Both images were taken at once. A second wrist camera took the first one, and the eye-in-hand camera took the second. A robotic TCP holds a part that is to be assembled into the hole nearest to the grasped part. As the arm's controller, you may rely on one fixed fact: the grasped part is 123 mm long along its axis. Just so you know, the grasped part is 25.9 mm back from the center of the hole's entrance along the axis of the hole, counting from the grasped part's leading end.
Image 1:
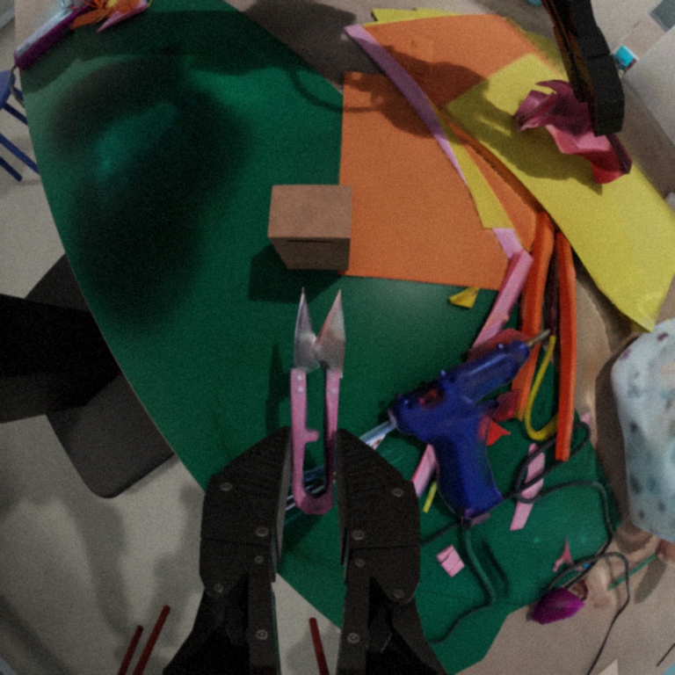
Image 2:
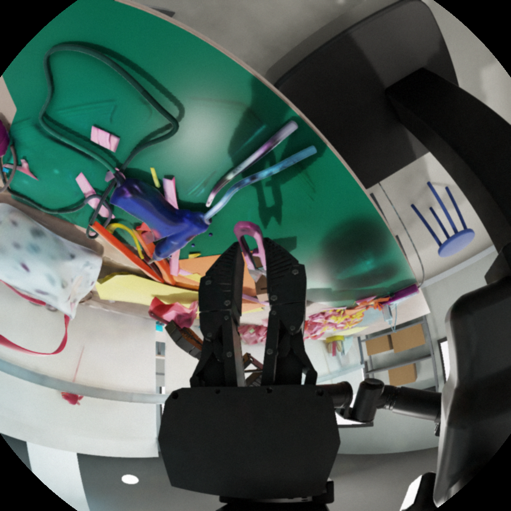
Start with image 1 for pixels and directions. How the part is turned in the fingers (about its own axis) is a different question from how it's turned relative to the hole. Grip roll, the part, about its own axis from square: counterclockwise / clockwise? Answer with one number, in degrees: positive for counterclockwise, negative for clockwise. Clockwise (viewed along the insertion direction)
-7

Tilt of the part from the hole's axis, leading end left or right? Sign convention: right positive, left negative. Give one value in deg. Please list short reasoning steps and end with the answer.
Leading end at (321, 287)
50 mm back along its center line: (318, 384)
If it were straight, that would be at (318, 384)
The difference has a component of 0.5 px right
At about 1.94 px/mm, that's 0.5 / 1.94 = 0.3 mm
Its back end leans asin(0.3 / 50) = 0° that way
Answer: 0
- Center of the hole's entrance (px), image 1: (311, 241)
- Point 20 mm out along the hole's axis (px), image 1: (309, 277)
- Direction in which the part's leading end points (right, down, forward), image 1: [0.03, -1.00, 0.05]
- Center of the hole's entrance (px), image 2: (270, 287)
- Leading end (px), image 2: (263, 282)
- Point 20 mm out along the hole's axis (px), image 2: (268, 282)
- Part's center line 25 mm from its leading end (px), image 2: (260, 274)
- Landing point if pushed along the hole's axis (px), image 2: (265, 289)
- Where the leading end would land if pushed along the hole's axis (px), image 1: (323, 240)
